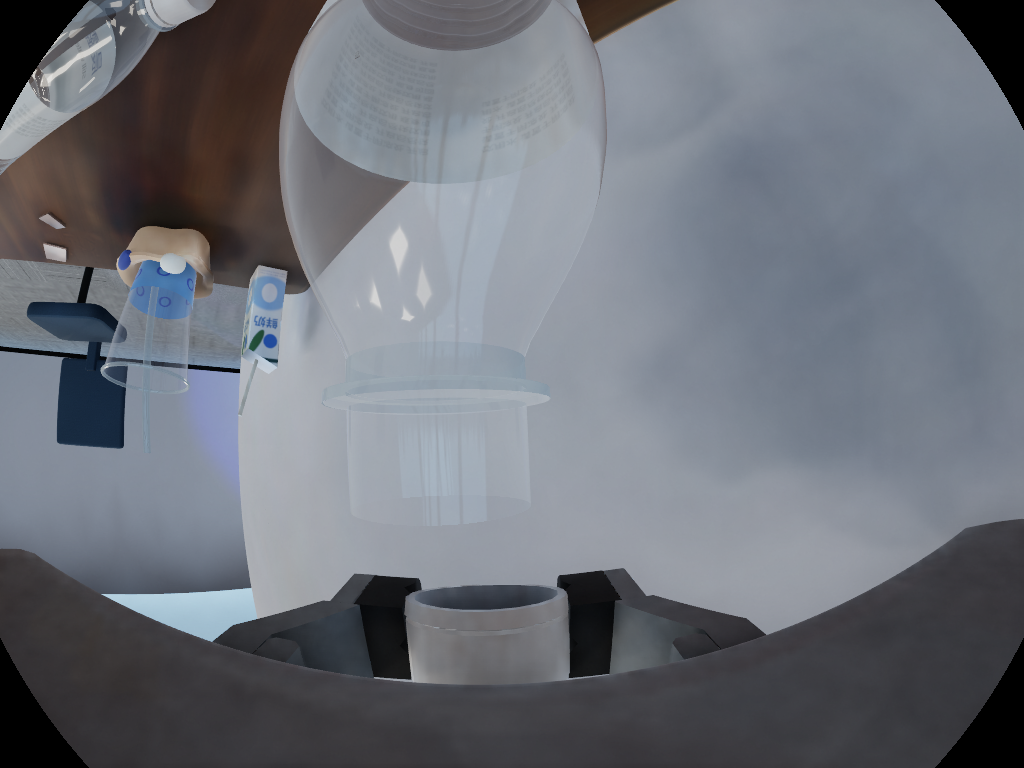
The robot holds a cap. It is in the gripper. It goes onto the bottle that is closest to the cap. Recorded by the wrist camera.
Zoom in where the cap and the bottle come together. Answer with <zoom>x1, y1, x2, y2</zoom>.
<zoom>200, 290, 620, 710</zoom>
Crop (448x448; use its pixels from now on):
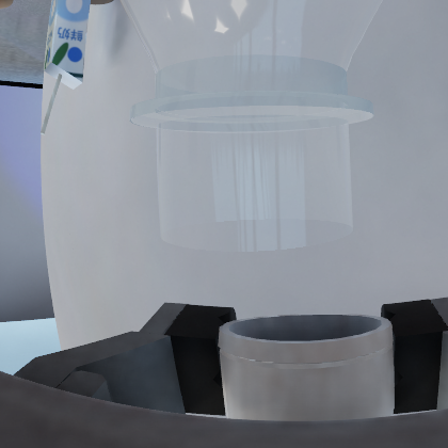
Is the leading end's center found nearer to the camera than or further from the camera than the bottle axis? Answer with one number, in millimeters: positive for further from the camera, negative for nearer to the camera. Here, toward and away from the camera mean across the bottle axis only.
15.6
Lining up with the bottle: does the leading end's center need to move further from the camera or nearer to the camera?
nearer
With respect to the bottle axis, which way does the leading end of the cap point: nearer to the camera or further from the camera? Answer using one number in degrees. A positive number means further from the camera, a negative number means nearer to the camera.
12
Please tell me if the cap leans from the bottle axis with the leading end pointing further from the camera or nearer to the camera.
further
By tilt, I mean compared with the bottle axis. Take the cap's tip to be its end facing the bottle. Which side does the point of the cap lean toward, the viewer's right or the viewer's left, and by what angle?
The viewer's right, 2°
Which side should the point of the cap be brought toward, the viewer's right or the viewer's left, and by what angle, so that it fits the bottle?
The viewer's left, 2°
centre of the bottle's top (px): (252, 125)
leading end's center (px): (305, 325)
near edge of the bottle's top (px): (242, 111)
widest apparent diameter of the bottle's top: 241 px
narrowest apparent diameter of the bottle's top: 23 px
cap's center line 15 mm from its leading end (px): (309, 400)
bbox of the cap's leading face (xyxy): [218, 313, 392, 343]
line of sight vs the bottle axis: 85°
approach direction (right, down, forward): [-0.05, -0.99, 0.14]
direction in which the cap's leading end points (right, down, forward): [-0.05, -0.94, 0.35]
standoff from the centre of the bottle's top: 35.2 mm
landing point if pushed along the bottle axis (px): (295, 132)
